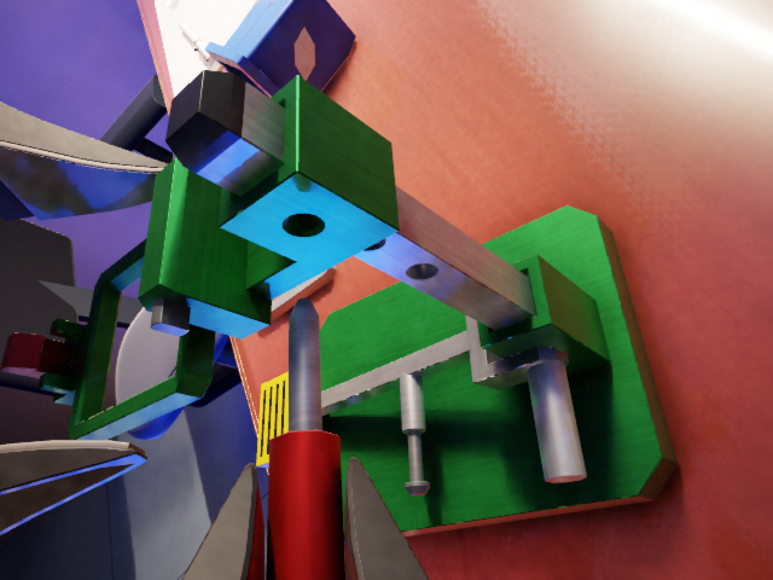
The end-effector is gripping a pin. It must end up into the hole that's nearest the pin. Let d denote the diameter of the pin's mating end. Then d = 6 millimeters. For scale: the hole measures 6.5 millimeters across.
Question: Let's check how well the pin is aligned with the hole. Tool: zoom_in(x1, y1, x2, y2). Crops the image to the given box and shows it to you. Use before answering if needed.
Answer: zoom_in(190, 180, 490, 480)
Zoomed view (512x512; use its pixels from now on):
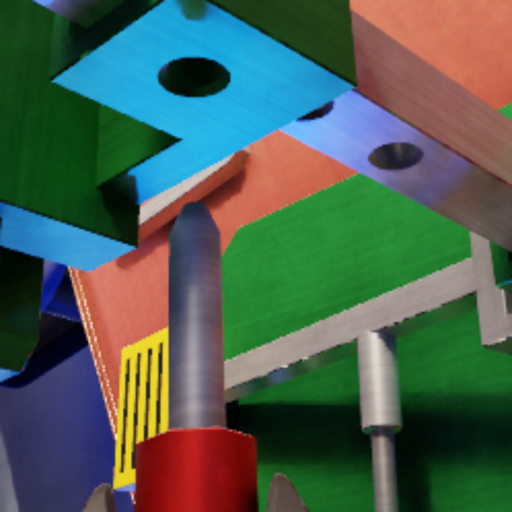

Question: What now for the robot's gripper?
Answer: Swing the pin's tail end 4.6° away from the camera, pivoting on its leading end. Shift the pin 7.5 mm toward the camera. Then slide it straight in.
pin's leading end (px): (194, 205)
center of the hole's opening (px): (194, 76)
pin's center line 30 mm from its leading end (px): (196, 456)
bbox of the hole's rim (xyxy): [164, 59, 222, 92]
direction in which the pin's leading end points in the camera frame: [-0.08, -0.84, 0.53]
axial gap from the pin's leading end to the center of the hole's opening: 13.3 mm
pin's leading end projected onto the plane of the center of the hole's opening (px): (194, 110)
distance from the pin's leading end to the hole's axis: 7.5 mm
